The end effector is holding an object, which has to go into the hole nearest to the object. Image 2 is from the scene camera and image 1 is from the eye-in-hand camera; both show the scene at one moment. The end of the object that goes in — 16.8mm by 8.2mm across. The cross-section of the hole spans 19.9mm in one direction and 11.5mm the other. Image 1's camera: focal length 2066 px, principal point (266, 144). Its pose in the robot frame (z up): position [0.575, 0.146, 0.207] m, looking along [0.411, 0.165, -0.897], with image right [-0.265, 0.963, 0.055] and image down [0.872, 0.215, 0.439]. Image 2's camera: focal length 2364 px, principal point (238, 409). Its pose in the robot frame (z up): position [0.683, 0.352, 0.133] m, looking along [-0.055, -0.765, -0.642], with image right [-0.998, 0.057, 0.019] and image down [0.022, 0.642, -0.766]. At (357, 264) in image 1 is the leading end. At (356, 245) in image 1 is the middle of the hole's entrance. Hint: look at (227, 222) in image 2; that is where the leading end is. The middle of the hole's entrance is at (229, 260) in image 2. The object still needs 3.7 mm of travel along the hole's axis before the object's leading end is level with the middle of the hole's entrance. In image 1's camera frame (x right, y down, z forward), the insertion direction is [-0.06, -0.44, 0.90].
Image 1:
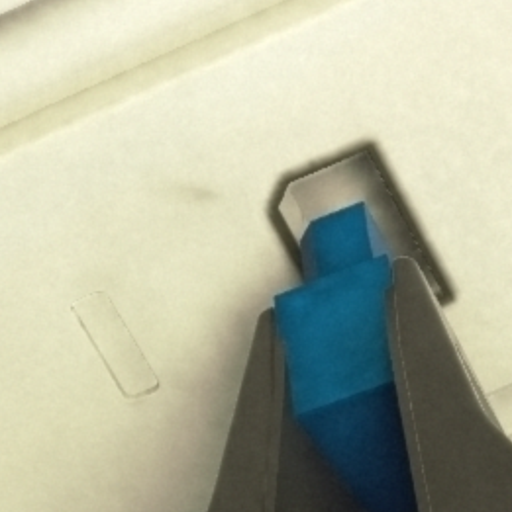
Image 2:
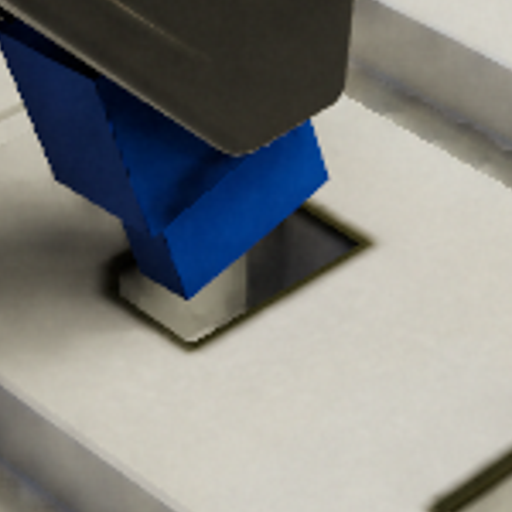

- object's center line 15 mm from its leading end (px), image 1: (375, 371)
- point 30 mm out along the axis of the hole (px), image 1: (387, 400)
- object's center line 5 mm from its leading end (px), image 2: (213, 177)
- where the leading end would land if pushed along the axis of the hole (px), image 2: (227, 258)
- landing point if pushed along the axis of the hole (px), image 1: (354, 247)

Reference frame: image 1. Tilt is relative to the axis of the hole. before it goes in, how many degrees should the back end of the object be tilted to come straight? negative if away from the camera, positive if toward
+16°

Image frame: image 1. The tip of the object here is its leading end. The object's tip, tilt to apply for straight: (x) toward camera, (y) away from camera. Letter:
y

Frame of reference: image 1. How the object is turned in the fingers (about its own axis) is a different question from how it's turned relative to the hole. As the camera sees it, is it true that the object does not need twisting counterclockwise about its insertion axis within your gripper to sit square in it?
No

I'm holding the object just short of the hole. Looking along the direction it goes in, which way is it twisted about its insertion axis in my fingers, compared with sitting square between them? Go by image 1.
Clockwise

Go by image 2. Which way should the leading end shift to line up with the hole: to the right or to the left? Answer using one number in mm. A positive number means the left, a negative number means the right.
-0.2

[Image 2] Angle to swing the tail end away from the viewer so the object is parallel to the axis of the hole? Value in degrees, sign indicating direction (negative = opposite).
+7

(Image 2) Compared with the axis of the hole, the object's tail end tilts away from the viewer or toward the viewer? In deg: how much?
7° toward
